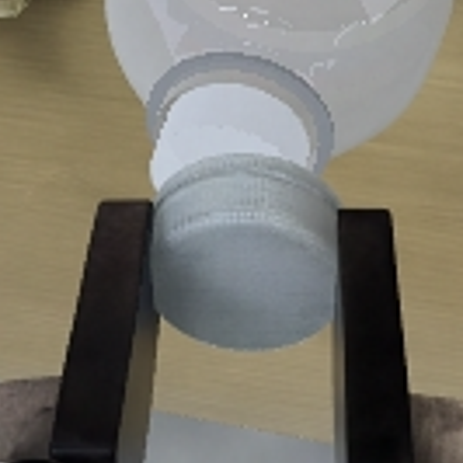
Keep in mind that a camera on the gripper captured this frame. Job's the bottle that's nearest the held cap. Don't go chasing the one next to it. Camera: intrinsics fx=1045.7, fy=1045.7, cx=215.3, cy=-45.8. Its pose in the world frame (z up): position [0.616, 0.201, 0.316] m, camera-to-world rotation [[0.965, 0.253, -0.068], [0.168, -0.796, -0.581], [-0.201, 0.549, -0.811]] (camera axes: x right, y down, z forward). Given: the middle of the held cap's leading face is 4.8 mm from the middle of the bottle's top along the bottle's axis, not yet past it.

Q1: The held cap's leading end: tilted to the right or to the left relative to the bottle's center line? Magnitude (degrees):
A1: 7 deg left
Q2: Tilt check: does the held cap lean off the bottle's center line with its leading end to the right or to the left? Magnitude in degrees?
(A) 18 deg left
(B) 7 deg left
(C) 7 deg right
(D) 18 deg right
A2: B
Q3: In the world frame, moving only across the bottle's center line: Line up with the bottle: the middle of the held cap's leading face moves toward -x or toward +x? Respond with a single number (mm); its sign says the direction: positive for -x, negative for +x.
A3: 4.8
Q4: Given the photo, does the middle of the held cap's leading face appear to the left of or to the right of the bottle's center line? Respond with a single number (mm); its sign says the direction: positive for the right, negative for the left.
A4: 4.7
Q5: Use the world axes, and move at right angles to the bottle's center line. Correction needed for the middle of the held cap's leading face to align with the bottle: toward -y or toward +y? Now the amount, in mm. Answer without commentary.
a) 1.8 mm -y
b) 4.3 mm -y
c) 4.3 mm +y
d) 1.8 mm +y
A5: d
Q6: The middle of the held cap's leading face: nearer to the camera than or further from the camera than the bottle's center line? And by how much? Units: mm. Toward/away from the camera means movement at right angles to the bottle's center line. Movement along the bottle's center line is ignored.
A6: 1.9 mm further
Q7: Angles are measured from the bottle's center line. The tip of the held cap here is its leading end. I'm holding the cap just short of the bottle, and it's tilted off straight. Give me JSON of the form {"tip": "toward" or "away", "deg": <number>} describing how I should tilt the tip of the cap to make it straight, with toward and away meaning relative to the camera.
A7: {"tip": "toward", "deg": 2}
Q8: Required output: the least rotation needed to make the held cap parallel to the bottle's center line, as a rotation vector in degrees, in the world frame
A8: [3, -7, 0]
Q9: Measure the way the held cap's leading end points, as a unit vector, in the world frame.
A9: [-0.13, -0.04, -0.99]
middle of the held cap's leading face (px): (248, 225)
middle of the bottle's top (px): (224, 183)
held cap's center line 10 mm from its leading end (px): (244, 282)
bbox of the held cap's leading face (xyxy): [149, 152, 347, 291]
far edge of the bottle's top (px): (212, 232)
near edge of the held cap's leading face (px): (266, 153)
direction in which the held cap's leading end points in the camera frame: [0.07, -0.54, 0.84]
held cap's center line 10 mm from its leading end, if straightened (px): (234, 282)
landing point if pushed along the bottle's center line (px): (253, 200)
